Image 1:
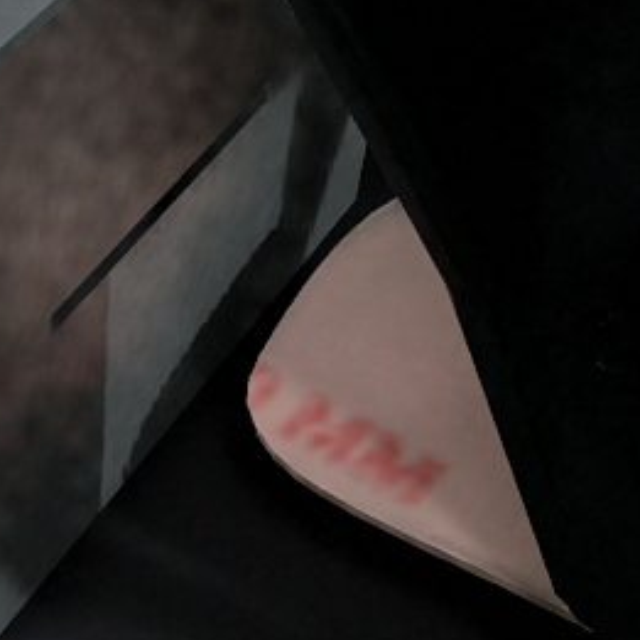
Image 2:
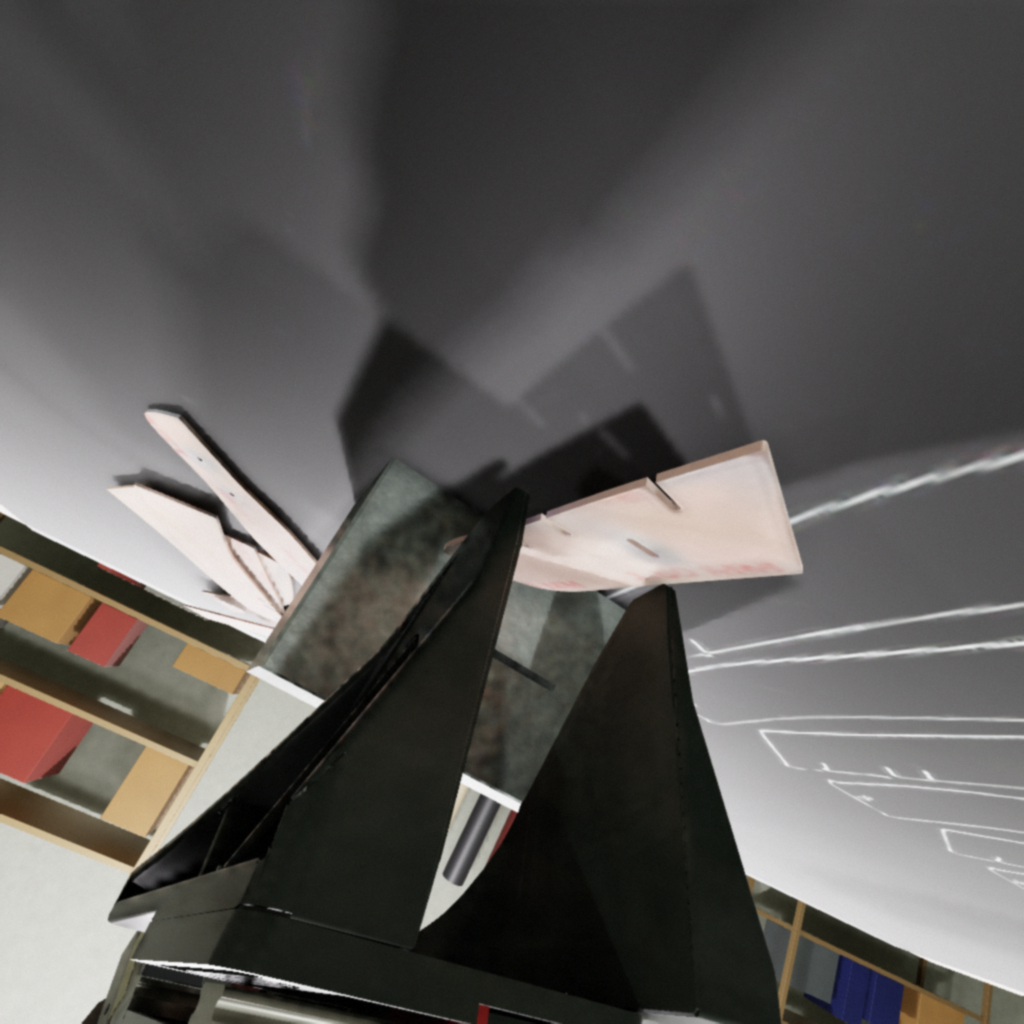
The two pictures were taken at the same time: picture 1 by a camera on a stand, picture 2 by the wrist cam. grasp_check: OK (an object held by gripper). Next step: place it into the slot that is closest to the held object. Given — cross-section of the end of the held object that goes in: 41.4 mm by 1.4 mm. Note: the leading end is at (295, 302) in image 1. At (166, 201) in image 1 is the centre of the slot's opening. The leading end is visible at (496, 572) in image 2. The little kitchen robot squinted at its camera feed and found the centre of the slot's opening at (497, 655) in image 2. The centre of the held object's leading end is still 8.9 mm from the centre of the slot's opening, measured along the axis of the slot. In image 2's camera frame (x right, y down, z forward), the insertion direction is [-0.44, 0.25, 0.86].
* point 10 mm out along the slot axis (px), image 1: (265, 236)
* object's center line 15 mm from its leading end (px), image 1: (437, 352)
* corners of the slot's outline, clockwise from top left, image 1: (269, 81), (266, 101), (49, 337), (50, 316)
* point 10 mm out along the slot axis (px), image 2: (512, 653)
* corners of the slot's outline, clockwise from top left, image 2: (438, 615), (555, 685), (552, 692), (435, 622)
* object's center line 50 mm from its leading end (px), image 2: (594, 549)
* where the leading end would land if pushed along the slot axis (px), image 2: (484, 577)
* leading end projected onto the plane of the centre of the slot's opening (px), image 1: (216, 272)
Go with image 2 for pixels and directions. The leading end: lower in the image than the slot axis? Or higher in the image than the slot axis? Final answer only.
higher
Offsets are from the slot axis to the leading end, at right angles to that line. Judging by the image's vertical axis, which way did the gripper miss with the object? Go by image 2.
Up
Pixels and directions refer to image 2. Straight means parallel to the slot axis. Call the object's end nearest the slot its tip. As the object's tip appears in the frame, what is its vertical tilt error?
Tip tilted up
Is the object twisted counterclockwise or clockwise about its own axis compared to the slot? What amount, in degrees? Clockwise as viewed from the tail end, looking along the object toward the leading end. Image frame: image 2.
counterclockwise, 14°
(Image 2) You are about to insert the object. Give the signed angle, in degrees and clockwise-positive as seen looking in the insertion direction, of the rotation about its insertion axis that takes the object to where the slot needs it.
+14°
